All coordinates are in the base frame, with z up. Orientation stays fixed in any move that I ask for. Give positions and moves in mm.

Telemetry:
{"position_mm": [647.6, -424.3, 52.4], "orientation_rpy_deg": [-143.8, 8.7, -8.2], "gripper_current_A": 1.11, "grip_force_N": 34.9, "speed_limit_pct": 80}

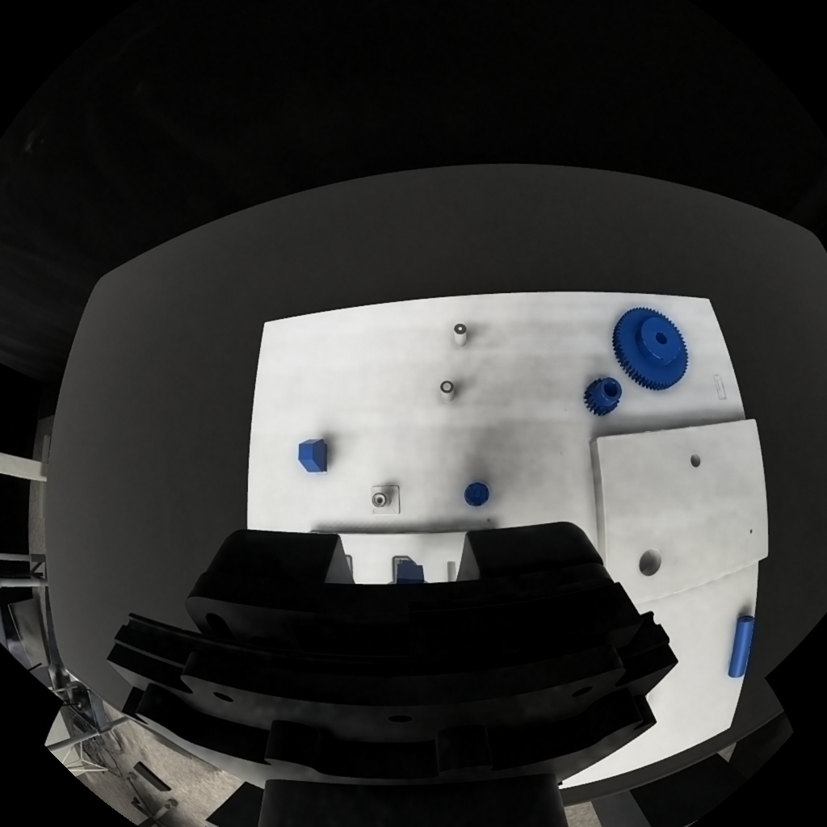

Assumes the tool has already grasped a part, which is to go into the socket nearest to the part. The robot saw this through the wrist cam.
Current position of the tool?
[647.6, -424.3, 52.4]
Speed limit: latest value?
80%
